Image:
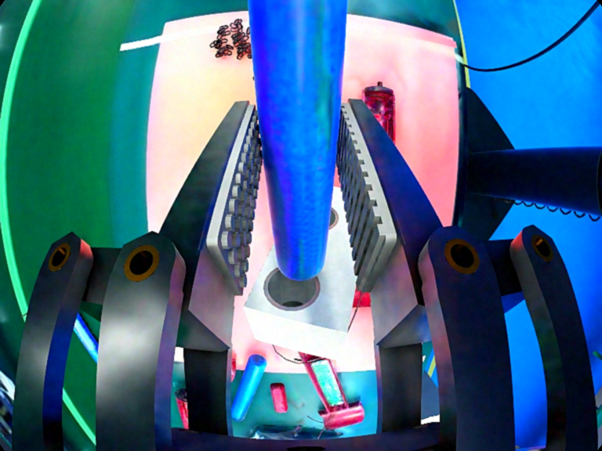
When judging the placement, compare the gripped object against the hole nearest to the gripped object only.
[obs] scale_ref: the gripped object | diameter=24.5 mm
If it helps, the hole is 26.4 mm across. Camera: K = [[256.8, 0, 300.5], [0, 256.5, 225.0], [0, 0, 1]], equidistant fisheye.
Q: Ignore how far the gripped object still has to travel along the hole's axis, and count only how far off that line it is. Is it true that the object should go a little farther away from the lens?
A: No
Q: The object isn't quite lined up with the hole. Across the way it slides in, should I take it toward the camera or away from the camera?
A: toward
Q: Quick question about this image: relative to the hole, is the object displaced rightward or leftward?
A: It's displaced rightward.
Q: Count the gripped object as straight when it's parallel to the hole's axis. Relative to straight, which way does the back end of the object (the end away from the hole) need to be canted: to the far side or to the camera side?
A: Far side
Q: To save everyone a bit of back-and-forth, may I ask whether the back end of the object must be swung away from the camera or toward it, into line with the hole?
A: Away
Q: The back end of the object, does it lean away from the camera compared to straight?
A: No
